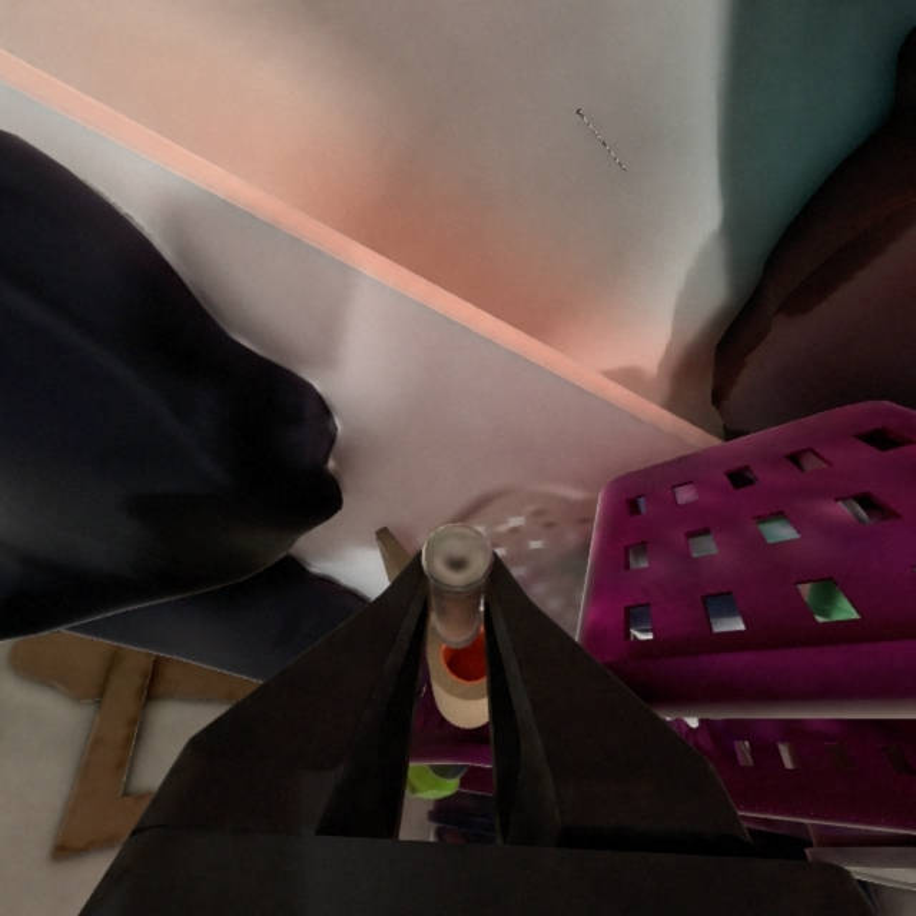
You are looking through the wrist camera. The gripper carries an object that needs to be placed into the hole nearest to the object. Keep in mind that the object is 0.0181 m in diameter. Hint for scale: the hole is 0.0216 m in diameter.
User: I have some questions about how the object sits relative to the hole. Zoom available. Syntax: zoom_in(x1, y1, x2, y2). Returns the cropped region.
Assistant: zoom_in(330, 420, 600, 690)
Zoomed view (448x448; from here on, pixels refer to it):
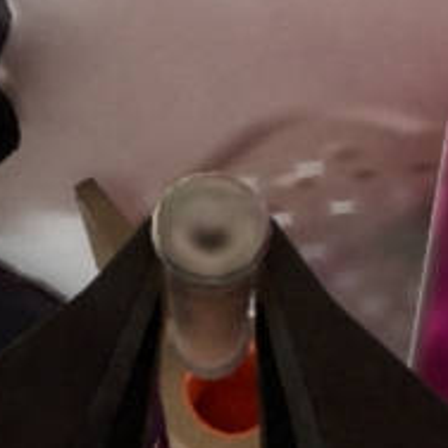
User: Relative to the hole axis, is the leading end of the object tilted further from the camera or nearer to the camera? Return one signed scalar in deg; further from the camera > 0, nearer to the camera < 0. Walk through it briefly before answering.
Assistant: If it were straight, the object would be seen about 21° from end-on
It's seen about 17° from end-on
Its rear end leans 21 - 17 = 4° nearer to the camera, so its leading end points further from the camera
Final answer: 4
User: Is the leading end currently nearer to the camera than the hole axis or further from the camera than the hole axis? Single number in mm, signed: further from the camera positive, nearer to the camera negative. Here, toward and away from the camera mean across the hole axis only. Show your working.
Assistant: Leading end at [209, 333], hole at [231, 382]
Gap along the axis ≈ 23.4 mm
Pushed straight in, it lands at [210, 371]
Its miss has a component of 11.1 px further from the camera
Scale that way ≈ 4.38 px/mm
Offset = 11.1 / 4.38 = 2.5 mm
Final answer: 2.5
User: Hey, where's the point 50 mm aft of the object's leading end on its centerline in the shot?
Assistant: [211, 229]
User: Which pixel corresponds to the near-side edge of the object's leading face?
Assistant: [208, 379]
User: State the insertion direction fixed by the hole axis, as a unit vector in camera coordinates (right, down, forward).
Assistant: [0.00, 0.72, 0.70]
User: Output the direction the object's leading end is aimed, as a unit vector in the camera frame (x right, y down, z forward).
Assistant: [-0.01, 0.67, 0.74]
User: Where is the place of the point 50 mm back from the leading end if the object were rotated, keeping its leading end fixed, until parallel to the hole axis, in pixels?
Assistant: [207, 210]
